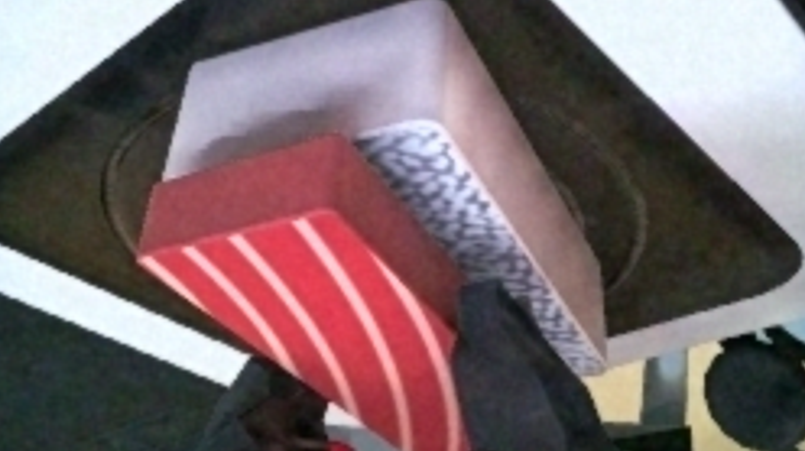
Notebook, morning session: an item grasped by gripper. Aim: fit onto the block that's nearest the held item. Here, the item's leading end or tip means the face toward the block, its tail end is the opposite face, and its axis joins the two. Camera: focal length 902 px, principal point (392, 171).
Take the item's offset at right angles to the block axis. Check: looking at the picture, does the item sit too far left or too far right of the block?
Too far left
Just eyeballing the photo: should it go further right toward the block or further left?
It should go further right.
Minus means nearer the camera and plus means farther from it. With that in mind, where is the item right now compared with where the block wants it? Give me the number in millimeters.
-2.4 mm
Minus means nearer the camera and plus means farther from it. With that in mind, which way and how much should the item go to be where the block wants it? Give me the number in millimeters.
+2.4 mm
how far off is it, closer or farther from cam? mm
closer, 2.4 mm
